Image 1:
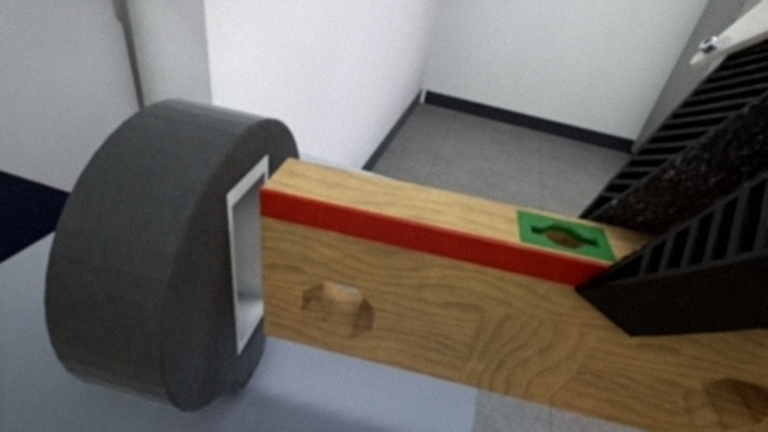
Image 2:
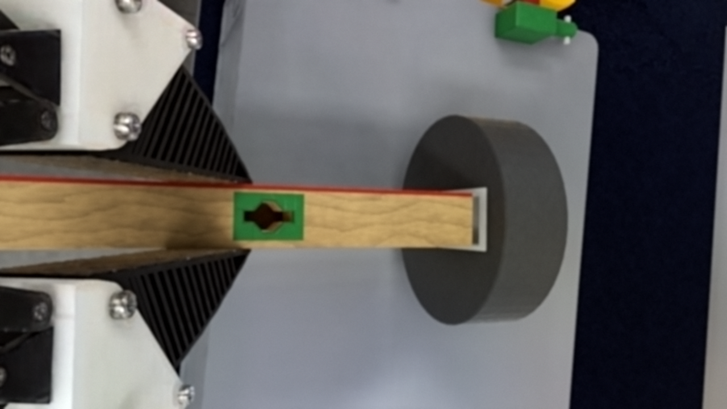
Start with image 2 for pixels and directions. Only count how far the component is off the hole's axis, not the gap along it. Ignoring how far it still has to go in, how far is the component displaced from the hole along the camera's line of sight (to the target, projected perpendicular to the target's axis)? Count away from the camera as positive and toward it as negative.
-8.8 mm
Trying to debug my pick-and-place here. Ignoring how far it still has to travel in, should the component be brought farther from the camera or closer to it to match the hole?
Farther
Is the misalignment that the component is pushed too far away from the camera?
No
